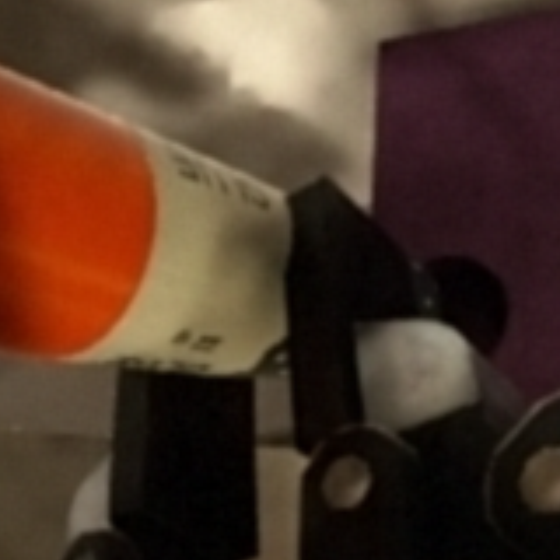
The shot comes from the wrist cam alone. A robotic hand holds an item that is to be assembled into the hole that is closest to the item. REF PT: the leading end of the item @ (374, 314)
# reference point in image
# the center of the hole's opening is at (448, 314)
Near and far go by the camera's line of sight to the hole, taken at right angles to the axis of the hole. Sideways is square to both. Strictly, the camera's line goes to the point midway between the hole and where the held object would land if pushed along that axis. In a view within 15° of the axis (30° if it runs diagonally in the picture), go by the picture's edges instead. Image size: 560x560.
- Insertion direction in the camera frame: [0.41, 0.22, 0.89]
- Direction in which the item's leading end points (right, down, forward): [0.44, 0.13, 0.89]
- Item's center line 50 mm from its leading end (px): (196, 269)
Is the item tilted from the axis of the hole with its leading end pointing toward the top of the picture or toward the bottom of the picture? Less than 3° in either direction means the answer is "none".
Up
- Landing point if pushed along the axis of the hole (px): (442, 346)
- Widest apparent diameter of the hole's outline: 122 px
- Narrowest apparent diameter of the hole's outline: 112 px
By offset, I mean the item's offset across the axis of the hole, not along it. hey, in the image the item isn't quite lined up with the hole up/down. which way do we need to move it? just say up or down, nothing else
up
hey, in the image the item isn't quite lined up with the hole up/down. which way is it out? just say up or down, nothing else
down
